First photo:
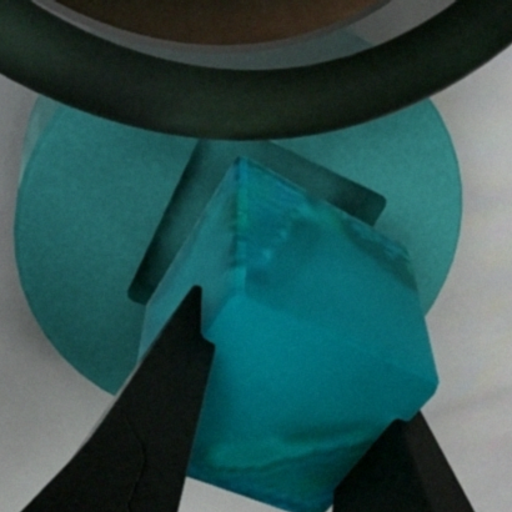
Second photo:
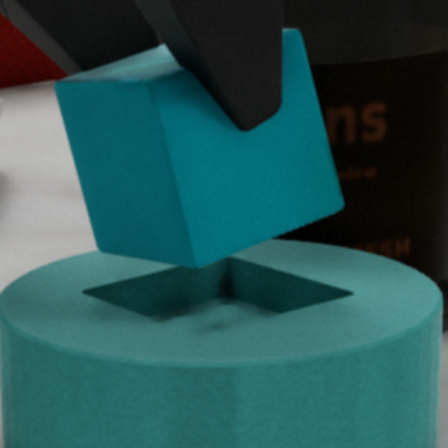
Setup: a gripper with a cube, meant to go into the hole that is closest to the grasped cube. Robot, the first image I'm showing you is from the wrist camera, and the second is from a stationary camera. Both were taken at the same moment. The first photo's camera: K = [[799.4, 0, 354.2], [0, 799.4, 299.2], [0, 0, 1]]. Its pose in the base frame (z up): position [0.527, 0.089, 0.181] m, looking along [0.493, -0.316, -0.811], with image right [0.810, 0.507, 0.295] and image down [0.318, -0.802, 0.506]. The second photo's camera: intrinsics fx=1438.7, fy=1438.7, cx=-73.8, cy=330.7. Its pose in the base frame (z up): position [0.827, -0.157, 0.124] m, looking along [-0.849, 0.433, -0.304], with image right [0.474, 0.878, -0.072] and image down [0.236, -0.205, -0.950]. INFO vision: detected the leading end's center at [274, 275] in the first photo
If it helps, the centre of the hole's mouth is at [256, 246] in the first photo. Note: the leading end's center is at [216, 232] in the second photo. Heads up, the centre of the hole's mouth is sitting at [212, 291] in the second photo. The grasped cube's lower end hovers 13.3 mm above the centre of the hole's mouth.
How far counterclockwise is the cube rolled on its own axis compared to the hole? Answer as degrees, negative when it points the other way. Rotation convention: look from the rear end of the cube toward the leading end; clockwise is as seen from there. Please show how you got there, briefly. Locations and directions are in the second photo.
Across its leading end, its midline runs from [141, 262] to [287, 203]
Matched to the hole, that would run from [143, 262] to [285, 203]
So it's rolled about 3° clockwise
Answer: -3

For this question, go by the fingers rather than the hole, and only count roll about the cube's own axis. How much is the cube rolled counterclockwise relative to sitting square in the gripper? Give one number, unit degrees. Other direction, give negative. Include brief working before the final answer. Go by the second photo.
Across its leading end, its midline runs from [141, 262] to [287, 203]
Square in the fingers, that would run from [142, 262] to [286, 203]
So it's rolled about 2° clockwise
Answer: -2

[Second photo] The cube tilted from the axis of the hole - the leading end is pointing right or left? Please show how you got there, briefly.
Leading end at [216, 232]
30 mm back along its center line: [186, 96]
If it were straight, that would be at [214, 91]
The difference has a component of 28.2 px left
At about 4.9 px/mm, that's 28.2 / 4.9 = 5.8 mm
Its rear end leans asin(5.8 / 30) = 11° that way, so its leading end points right
Answer: Right

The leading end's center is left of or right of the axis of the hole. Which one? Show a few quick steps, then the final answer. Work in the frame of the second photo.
Leading end at [216, 232], hole at [212, 291]
Gap along the axis ≈ 13.3 mm
Pushed straight in, it lands at [216, 291]
Its miss has a component of 4.5 px right
Scale that way ≈ 4.7 px/mm
Offset = 4.5 / 4.7 = 1.0 mm
Answer: Right

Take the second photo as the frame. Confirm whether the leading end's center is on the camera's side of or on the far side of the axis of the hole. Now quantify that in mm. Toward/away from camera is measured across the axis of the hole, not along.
Camera's side, 0.1 mm

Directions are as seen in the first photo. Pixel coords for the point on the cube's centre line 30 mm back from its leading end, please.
[281, 375]

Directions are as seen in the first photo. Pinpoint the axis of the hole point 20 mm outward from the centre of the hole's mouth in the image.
[277, 293]

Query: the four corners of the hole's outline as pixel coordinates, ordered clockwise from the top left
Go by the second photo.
[74, 290], [226, 255], [358, 293], [195, 335]

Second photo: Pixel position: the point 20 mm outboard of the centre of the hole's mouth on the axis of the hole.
[211, 201]

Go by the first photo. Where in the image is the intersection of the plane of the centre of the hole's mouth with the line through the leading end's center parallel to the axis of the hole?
[261, 244]

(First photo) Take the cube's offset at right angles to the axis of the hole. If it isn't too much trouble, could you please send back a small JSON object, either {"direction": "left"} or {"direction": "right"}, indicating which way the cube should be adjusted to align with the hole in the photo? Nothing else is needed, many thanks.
{"direction": "left"}

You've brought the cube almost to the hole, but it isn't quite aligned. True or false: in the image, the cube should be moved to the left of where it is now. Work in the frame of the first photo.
True
